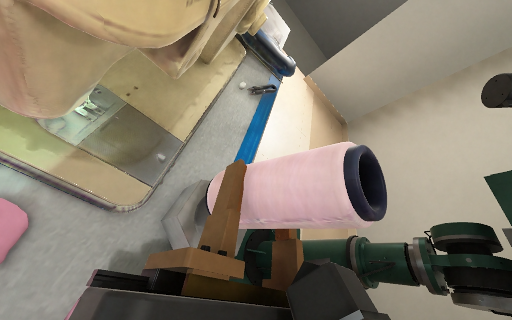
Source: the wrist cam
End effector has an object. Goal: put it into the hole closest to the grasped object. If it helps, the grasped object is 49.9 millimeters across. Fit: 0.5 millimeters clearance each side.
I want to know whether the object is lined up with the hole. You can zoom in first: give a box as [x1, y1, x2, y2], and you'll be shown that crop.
[170, 30, 450, 310]
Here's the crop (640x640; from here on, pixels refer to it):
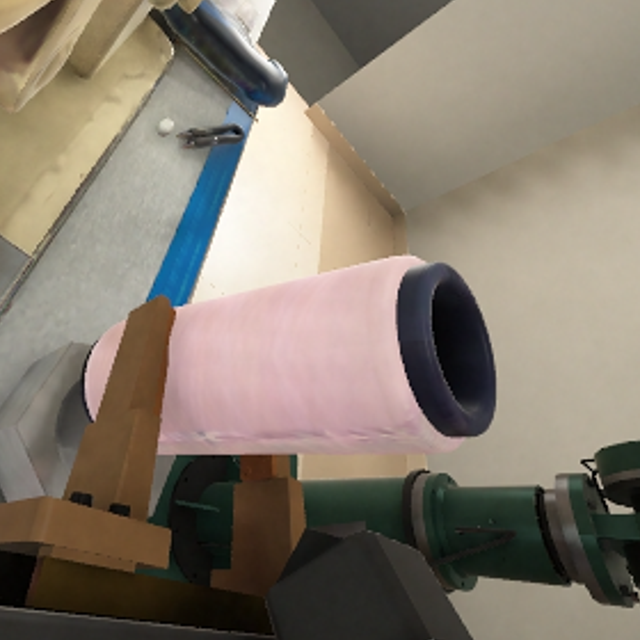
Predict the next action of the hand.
Tilt the object's back end 6 degrees up in the image and 4 degrees away from the camera, pivoting on its leading end. Move the object 14 mm down in the image and 3 mm away from the camera. Then guide it straight in.
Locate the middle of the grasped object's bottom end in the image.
[137, 384]
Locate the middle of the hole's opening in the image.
[112, 428]
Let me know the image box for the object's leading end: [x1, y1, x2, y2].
[79, 323, 185, 448]
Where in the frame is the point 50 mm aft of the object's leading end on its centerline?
[225, 373]
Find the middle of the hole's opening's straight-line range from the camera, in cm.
19.5 cm
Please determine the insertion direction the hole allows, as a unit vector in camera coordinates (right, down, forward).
[-0.65, 0.32, 0.68]
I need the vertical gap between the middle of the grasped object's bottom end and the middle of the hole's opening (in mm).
29 mm
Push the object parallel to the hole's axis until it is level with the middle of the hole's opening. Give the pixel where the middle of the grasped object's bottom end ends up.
[98, 396]
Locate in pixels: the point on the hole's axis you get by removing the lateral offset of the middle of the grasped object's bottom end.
[152, 419]
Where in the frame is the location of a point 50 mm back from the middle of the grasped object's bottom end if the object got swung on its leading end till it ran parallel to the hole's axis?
[229, 354]
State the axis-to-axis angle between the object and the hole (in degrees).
7 degrees
